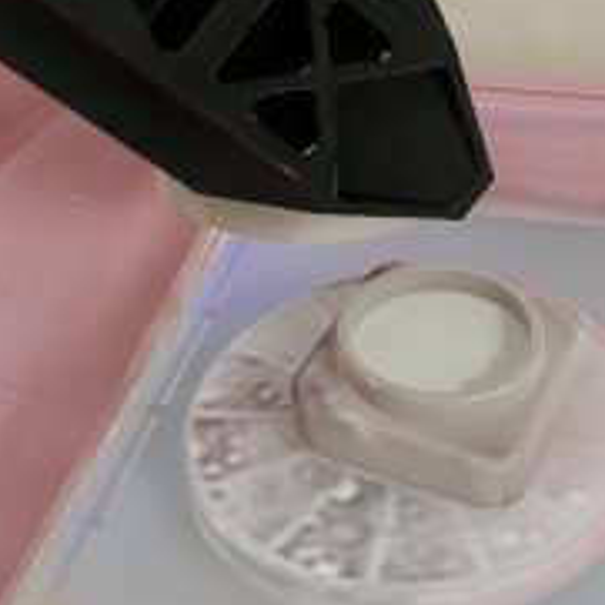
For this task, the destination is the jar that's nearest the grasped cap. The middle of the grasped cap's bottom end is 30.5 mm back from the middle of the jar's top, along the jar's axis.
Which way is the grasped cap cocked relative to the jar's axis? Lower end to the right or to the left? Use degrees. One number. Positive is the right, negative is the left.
-4.1

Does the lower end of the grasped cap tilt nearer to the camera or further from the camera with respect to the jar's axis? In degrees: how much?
nearer, 11.4°

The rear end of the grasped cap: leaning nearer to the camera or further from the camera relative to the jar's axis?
further

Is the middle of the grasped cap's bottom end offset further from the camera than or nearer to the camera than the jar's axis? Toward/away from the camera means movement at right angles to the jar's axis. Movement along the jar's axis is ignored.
nearer

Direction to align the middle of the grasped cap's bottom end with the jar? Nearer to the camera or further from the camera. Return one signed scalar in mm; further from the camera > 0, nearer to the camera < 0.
9.3
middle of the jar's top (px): [441, 327]
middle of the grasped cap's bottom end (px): [302, 177]
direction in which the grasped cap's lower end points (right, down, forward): [-0.07, 0.92, 0.38]
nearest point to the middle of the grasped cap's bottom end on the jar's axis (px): [438, 121]
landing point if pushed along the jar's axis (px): [317, 387]
